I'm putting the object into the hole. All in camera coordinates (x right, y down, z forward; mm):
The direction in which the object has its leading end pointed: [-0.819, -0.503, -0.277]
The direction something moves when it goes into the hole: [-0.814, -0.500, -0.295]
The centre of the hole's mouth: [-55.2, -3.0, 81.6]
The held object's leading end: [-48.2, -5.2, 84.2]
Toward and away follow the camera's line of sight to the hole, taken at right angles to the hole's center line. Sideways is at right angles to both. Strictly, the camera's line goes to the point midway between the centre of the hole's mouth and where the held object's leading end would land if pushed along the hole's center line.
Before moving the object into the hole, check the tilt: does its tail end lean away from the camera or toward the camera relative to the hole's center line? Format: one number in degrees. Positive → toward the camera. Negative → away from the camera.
1
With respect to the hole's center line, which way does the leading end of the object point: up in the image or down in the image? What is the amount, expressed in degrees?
0 degrees
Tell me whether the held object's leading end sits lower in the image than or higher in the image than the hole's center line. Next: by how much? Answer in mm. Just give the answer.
Higher, 5.6 mm
